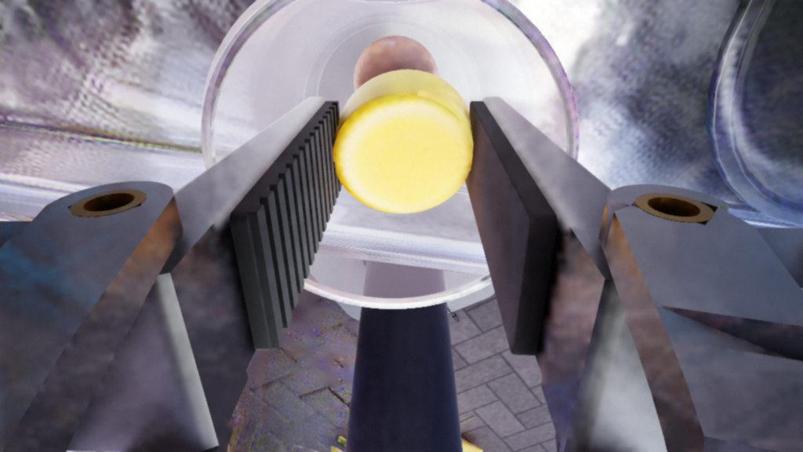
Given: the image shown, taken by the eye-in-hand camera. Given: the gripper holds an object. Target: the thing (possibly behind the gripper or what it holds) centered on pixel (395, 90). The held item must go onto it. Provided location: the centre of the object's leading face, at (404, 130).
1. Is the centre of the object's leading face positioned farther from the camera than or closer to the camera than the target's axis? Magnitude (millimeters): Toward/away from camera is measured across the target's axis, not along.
Farther, 4 mm

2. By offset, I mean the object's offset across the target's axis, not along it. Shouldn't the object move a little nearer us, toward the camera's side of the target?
Yes

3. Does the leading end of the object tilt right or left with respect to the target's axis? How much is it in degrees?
Left, 0.2 degrees

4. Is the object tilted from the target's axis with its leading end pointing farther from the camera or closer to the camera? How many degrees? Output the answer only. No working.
Closer, 6.9 degrees

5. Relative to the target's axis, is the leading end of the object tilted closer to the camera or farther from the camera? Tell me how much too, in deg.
Closer, 6.9 degrees

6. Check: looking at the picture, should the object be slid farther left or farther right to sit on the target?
Farther left
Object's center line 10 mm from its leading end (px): (404, 152)
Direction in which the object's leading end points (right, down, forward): [0.01, -0.66, 0.75]
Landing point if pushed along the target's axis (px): (404, 107)
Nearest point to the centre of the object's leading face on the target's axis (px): (394, 112)
